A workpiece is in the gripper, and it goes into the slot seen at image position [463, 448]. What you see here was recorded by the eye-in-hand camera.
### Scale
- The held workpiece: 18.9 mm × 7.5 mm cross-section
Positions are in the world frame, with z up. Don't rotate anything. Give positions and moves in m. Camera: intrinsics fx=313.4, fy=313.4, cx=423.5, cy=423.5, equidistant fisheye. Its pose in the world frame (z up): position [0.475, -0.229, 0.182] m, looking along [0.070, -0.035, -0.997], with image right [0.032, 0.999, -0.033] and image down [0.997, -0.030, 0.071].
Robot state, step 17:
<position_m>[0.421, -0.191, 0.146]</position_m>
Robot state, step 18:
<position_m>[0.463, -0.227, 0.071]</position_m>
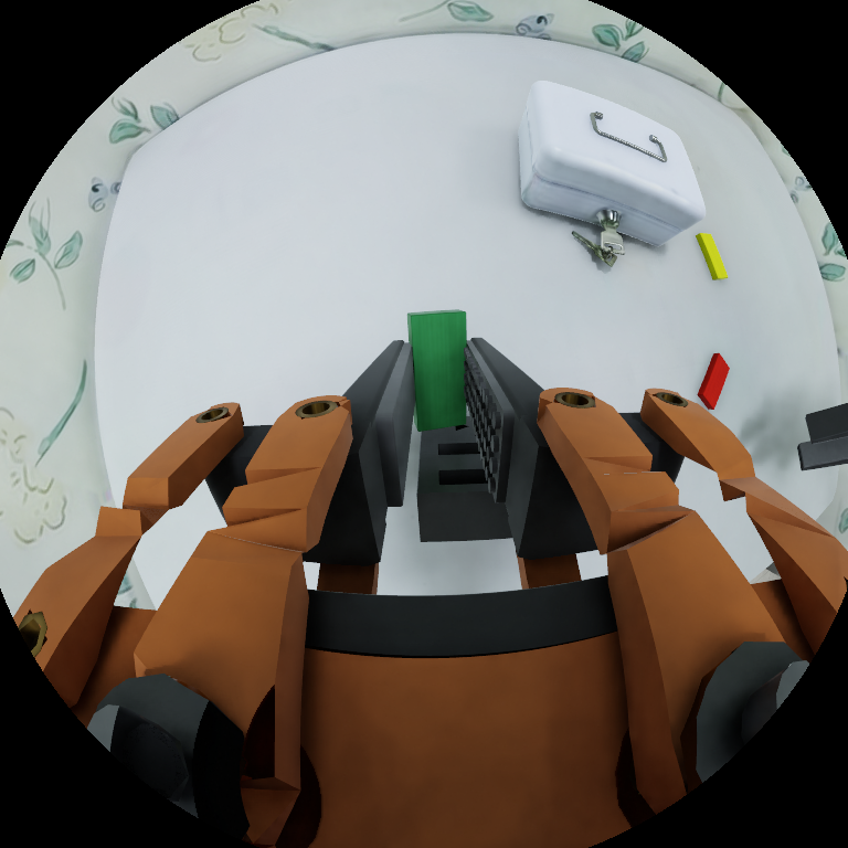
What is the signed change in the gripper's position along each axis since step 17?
[0.042, -0.036, -0.075]

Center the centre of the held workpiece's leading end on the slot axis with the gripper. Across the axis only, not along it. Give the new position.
[0.465, -0.218, 0.074]

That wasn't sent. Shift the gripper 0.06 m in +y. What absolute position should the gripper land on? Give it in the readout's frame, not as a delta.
[0.463, -0.167, 0.071]
